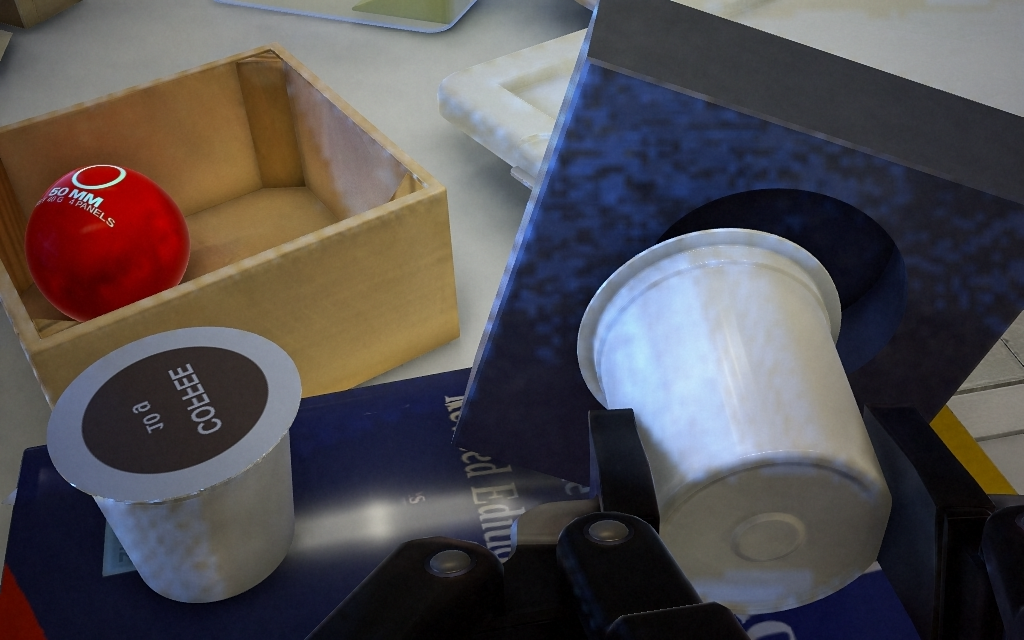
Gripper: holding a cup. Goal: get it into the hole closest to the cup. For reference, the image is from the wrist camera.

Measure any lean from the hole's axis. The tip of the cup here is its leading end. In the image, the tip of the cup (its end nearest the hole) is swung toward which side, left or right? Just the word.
left
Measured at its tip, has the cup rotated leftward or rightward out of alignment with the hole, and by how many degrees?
Leftward, 12°
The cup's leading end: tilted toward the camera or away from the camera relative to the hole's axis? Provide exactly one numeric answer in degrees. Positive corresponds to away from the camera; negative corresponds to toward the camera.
0
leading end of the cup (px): [707, 338]
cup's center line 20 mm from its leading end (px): [730, 415]
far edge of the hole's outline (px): [766, 394]
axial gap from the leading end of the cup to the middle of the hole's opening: 11.6 mm
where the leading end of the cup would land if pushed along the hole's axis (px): [709, 297]
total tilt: 12 degrees
